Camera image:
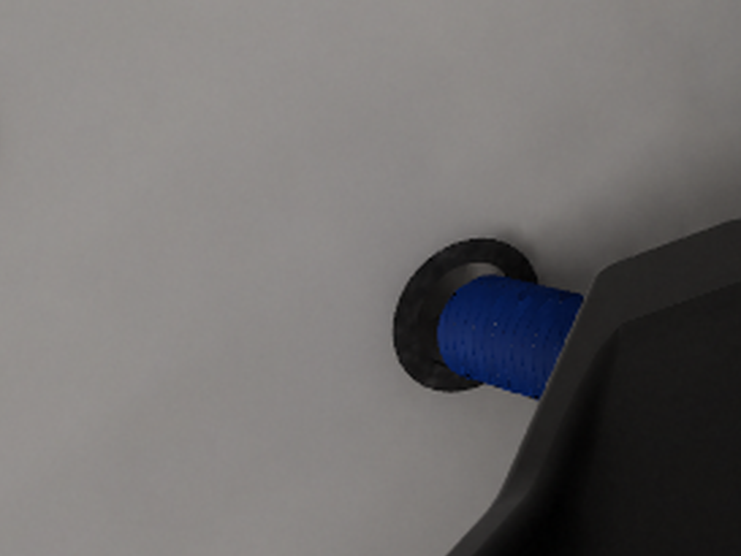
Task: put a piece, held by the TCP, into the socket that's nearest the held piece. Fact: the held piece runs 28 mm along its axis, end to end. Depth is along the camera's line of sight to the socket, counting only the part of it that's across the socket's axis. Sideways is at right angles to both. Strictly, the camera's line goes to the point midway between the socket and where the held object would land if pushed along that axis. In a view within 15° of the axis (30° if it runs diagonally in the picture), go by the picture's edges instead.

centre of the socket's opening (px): (468, 316)
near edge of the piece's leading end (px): (445, 298)
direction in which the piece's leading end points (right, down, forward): [-0.64, -0.05, 0.77]
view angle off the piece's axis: 34.6 degrees
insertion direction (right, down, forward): [-0.55, -0.27, 0.79]
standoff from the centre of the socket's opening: 2.4 mm
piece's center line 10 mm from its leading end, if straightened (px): (545, 377)
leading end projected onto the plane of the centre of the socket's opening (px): (467, 314)
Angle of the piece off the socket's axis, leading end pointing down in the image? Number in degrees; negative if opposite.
13.0
